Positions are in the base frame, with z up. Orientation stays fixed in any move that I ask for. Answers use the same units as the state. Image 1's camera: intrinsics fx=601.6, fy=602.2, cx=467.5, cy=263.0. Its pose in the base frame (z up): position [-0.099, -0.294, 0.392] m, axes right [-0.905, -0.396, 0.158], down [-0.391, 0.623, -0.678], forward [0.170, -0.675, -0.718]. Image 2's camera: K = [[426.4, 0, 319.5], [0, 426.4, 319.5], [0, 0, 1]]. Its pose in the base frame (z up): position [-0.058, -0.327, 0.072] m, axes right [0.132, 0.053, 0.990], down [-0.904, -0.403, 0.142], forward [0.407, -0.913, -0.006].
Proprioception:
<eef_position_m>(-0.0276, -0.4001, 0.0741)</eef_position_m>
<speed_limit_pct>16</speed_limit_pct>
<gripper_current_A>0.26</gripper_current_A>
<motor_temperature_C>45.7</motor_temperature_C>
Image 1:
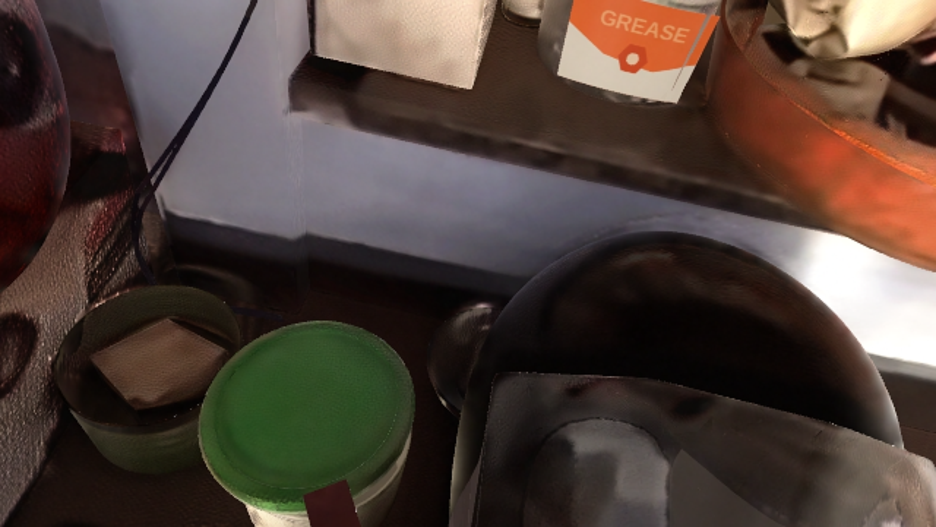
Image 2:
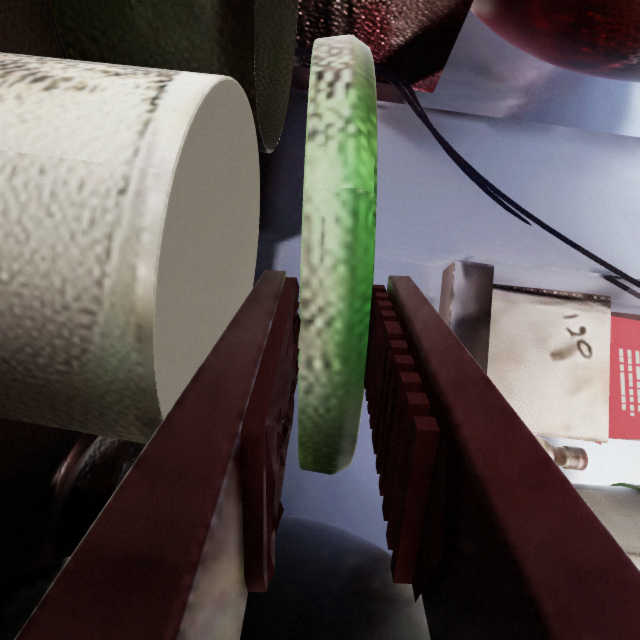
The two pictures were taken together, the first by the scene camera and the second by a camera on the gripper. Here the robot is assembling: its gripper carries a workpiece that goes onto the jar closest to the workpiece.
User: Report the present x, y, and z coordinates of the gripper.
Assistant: (-0.0276, -0.4001, 0.0741)
